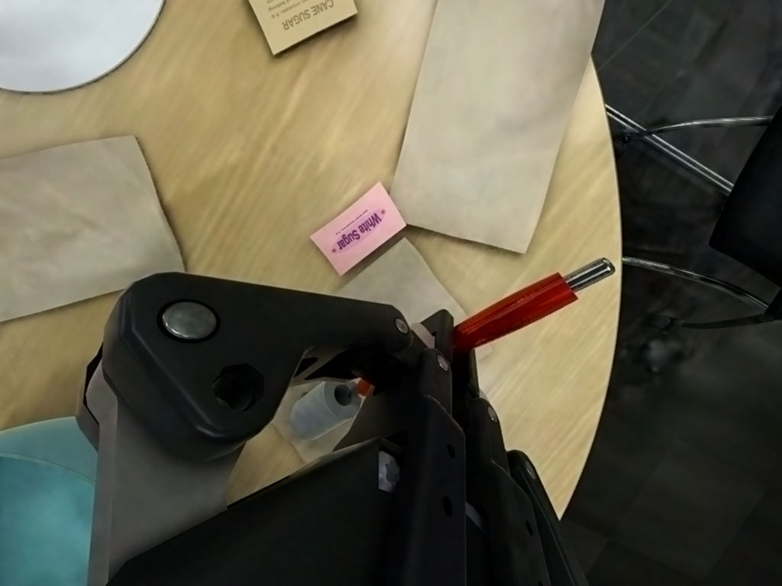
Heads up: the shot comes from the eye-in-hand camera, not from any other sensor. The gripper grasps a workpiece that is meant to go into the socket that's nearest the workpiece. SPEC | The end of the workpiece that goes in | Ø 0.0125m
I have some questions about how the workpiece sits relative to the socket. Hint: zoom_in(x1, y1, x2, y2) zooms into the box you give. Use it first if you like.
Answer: zoom_in(300, 340, 400, 440)
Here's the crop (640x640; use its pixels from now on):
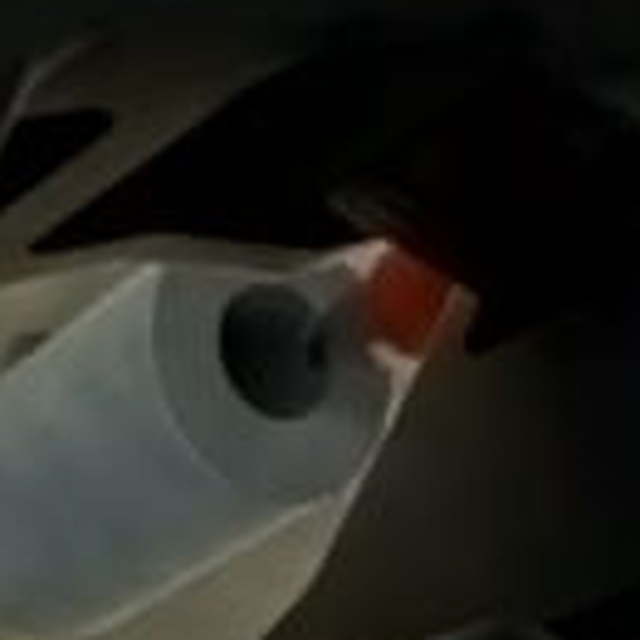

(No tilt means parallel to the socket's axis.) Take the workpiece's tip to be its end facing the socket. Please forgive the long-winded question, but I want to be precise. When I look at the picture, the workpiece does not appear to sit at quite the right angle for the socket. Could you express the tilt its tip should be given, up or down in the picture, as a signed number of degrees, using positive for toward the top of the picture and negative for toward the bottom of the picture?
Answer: -4.3°

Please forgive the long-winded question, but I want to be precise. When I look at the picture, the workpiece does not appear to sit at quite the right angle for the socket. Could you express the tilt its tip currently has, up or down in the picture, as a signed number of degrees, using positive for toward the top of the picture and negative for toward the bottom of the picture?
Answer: +4.3°

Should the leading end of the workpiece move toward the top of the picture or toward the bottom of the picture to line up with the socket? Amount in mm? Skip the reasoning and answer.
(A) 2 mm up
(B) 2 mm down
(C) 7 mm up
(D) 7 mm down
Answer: A
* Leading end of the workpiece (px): (313, 351)
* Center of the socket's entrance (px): (277, 349)
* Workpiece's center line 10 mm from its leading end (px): (378, 319)
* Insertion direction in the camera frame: [-0.67, 0.58, 0.46]
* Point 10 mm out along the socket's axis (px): (339, 307)
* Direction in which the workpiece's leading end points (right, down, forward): [-0.68, 0.51, 0.52]
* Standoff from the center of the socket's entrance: 4 mm
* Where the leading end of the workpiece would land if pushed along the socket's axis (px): (288, 368)
